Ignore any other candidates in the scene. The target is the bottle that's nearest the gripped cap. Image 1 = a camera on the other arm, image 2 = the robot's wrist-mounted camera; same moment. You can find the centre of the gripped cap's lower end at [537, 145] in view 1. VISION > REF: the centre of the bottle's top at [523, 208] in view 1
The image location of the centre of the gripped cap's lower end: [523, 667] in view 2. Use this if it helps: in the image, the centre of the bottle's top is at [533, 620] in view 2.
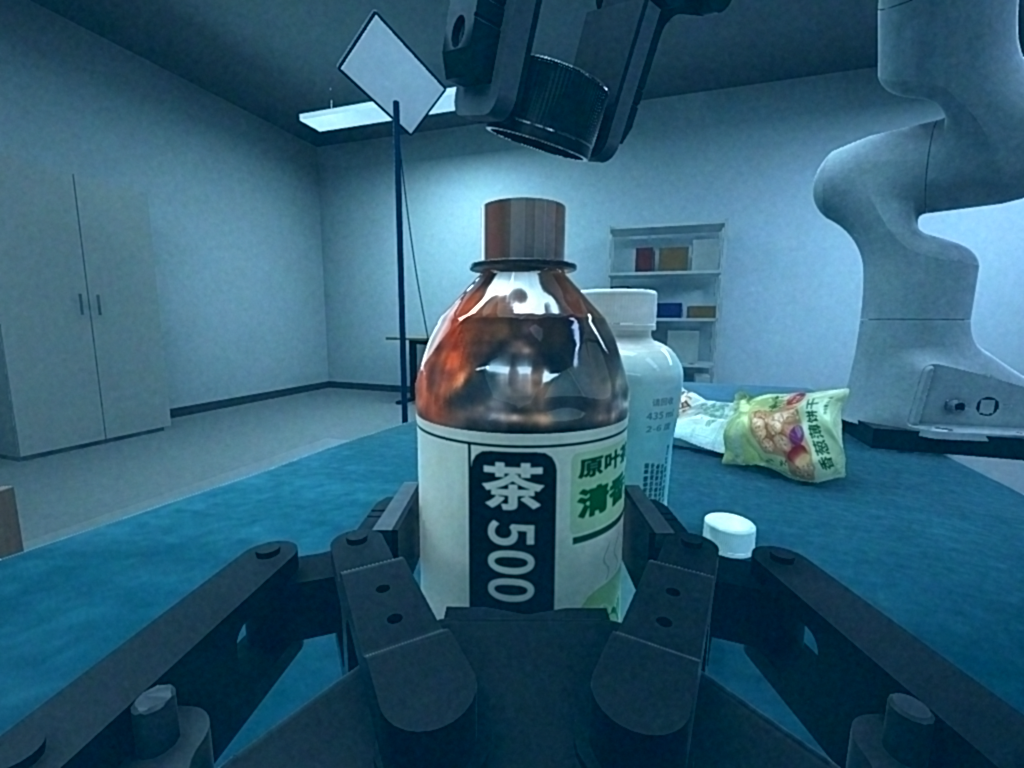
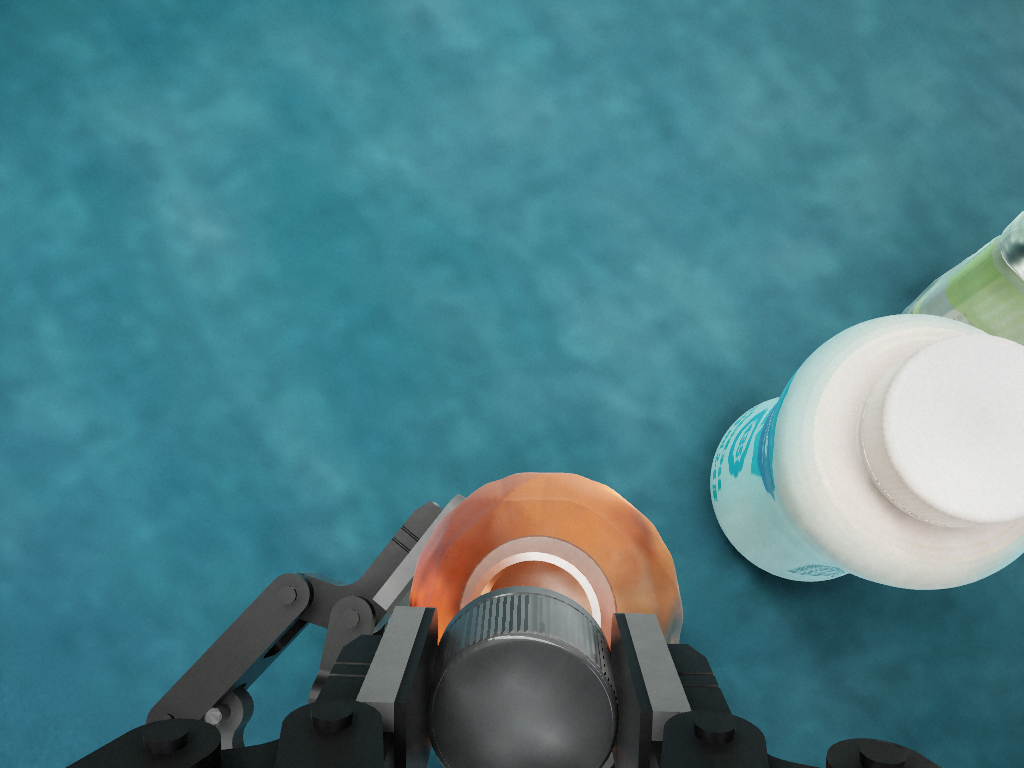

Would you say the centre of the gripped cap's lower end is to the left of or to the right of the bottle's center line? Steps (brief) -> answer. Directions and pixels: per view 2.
Leading end at [523, 667], bottle at [533, 620]
Gap along the axis ≈ 15.6 mm
Pushed straight on, it lands at [528, 658]
Its miss has a component of 5.5 px to the left
Scale that way ≈ 5.37 px/mm
Offset = 5.5 / 5.37 = 1.0 mm
=> left

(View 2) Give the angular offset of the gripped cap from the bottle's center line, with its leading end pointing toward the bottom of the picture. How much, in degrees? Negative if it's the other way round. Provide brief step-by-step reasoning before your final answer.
Leading end at [523, 667]
10 mm back along its center line: [522, 698]
If it were straight, that would be at [520, 674]
The difference has a component of 24.9 px toward the bottom of the picture
At about 6.52 px/mm, that's 24.9 / 6.52 = 3.8 mm
Its rear end leans asin(3.8 / 10) = 22° that way, so its leading end points toward the top of the picture
=> -22

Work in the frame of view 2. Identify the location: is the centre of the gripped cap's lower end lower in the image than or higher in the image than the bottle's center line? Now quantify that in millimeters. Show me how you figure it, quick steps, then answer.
Leading end at [523, 667], bottle at [533, 620]
Gap along the axis ≈ 15.6 mm
Pushed straight on, it lands at [528, 658]
Its miss has a component of 38.3 px toward the bottom of the picture
Scale that way ≈ 5.54 px/mm
Offset = 38.3 / 5.54 = 6.9 mm
=> 6.9 mm lower

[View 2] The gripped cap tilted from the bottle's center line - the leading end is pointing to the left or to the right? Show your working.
Leading end at [523, 667]
10 mm back along its center line: [522, 698]
If it were straight, that would be at [520, 674]
The difference has a component of 2.6 px to the right
At about 6.26 px/mm, that's 2.6 / 6.26 = 0.4 mm
Its rear end leans asin(0.4 / 10) = 2° that way, so its leading end points to the left
=> left
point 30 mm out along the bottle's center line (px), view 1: [524, 100]
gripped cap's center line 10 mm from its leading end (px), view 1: [548, 104]
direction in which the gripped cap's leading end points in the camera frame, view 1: [-0.28, 0.87, 0.40]
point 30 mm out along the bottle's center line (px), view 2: [524, 631]
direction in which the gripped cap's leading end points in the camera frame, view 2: [0.02, -0.21, 0.98]
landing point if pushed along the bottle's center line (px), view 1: [536, 203]
